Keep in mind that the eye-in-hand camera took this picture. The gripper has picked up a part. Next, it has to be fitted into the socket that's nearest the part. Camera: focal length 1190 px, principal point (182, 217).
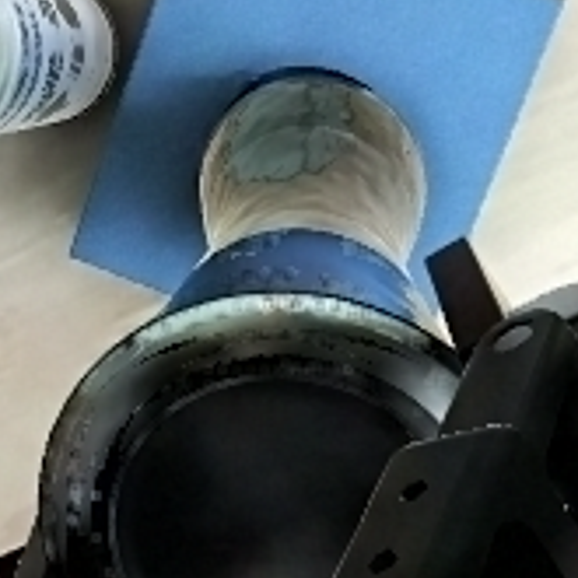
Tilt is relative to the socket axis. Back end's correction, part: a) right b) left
b
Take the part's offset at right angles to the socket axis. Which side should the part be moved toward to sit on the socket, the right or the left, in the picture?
left
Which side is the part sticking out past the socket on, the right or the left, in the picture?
right
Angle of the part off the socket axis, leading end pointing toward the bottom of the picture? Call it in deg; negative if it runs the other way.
-7
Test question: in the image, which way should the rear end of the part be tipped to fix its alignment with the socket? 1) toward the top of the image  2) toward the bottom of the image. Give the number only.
1
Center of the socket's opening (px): (302, 176)
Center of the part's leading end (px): (312, 185)
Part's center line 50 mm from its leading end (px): (310, 234)
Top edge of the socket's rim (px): (304, 64)
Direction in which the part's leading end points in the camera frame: [0.11, -0.26, 0.96]
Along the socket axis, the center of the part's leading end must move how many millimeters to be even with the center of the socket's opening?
Unclear when looking along the axis: roughly 0 to 20 mm. A side view would settle it.
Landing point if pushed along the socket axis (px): (314, 181)
